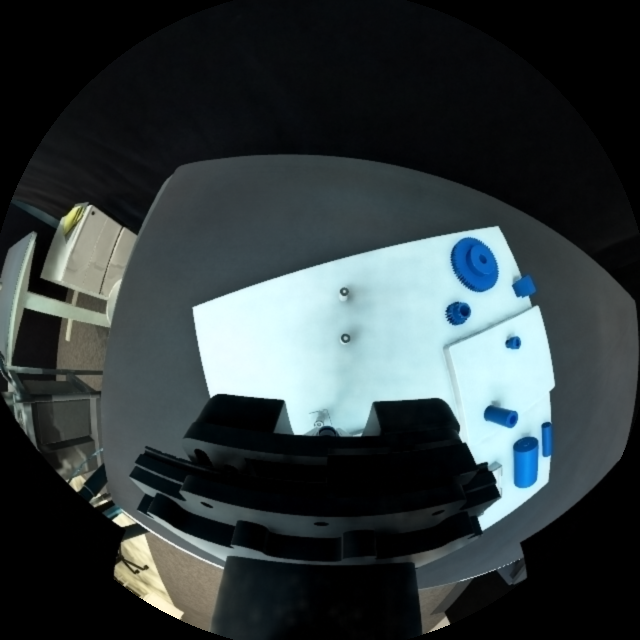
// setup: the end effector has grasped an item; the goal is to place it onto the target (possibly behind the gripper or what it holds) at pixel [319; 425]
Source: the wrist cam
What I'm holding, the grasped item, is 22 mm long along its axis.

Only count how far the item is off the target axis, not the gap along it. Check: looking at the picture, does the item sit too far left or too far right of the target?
Too far right
